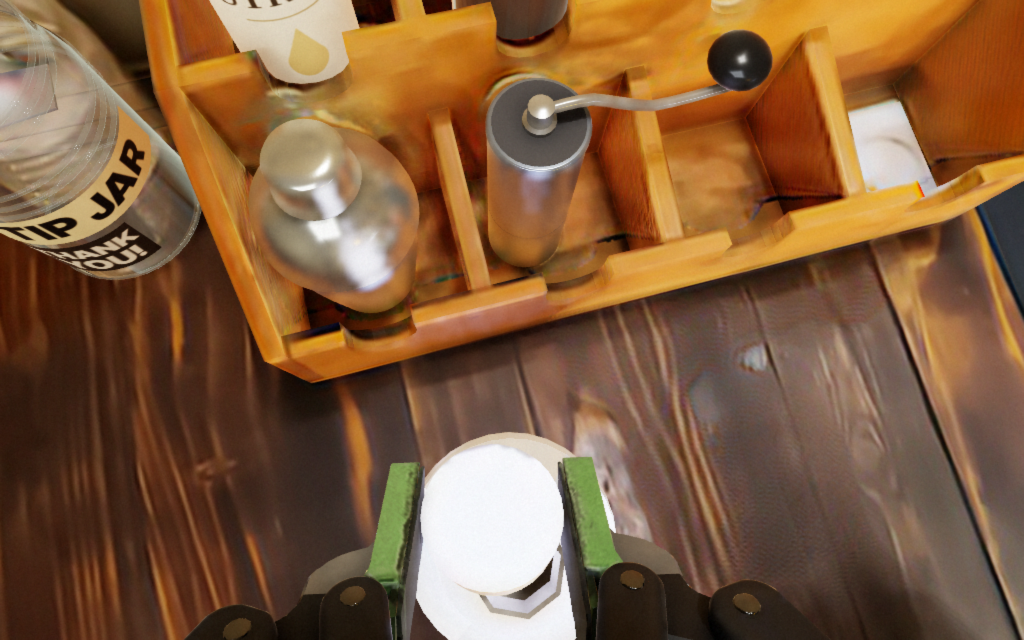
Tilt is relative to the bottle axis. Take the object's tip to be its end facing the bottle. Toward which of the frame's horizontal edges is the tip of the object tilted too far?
Toward the bottom edge

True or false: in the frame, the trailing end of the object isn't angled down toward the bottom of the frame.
True

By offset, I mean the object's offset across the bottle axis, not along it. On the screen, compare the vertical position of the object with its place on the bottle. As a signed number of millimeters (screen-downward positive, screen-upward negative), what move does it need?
+11.8 mm

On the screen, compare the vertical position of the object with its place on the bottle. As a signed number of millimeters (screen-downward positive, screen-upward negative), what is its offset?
-11.8 mm

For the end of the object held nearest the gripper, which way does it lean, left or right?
left

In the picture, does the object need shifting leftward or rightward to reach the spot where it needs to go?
It needs shifting rightward.

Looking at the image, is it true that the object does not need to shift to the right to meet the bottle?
No

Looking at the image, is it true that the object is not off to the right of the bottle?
Yes
